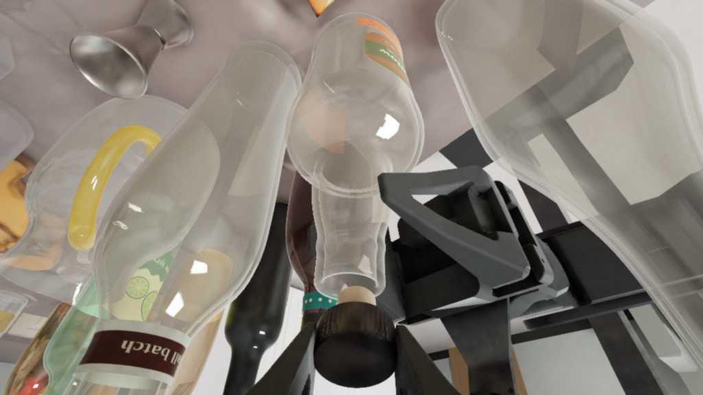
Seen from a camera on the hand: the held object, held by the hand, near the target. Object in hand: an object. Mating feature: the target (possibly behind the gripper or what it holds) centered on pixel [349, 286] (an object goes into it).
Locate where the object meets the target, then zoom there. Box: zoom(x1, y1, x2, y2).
zoom(270, 235, 430, 395)
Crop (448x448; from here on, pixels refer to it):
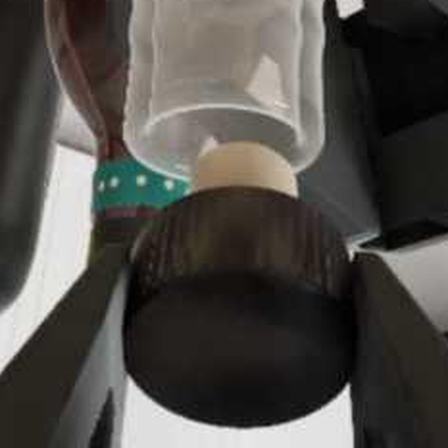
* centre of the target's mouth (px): (223, 144)
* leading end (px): (242, 179)
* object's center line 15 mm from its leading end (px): (240, 266)
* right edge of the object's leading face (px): (295, 181)
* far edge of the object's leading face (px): (241, 218)
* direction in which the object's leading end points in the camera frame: [0.03, -0.42, 0.91]
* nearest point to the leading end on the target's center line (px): (222, 179)
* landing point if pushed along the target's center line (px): (243, 144)
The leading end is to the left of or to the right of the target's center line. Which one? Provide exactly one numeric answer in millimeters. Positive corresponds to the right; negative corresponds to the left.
+3
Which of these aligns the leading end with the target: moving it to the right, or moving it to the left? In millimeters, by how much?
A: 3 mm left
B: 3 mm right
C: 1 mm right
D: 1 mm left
A
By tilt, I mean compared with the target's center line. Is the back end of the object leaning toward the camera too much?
Yes
